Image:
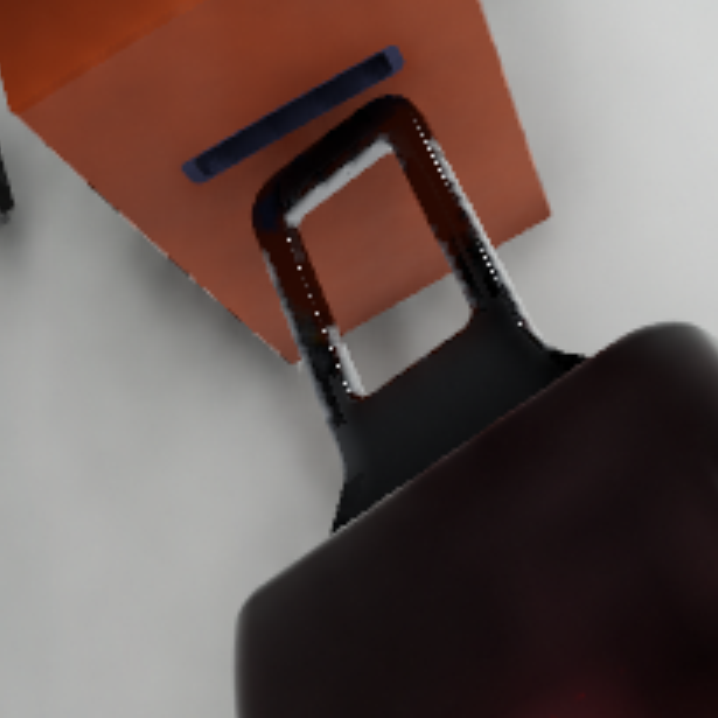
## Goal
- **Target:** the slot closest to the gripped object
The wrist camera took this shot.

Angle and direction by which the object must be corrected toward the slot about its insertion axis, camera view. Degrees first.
13° clockwise

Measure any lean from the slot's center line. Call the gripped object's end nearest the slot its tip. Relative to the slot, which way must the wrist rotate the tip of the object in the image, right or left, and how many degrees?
Left, 2 degrees

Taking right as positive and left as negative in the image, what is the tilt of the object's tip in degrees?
2°

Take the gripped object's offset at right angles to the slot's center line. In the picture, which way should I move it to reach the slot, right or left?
left

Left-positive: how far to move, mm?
1.6 mm

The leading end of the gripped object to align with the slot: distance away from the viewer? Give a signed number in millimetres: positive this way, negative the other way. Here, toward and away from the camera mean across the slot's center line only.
-4.5

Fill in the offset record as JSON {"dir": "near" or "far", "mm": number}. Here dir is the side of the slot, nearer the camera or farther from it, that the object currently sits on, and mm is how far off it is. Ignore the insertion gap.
{"dir": "far", "mm": 4.5}

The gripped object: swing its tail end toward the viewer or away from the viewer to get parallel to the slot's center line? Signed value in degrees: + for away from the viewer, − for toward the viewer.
9

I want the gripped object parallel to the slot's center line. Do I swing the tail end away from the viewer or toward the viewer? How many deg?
9° away

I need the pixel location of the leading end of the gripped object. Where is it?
(324, 144)

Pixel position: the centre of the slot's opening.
(293, 115)

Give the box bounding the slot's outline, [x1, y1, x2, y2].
[191, 50, 394, 179]

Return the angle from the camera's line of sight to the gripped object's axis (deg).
47

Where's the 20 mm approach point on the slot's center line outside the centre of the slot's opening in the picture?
(373, 279)

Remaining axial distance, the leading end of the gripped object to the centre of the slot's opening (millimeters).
1.7 mm

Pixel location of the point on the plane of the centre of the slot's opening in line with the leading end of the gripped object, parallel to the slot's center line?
(318, 131)

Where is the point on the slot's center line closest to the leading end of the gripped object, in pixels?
(299, 128)

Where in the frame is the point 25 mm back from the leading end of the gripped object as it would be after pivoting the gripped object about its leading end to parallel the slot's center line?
(429, 350)

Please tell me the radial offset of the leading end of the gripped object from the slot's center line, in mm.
4.8
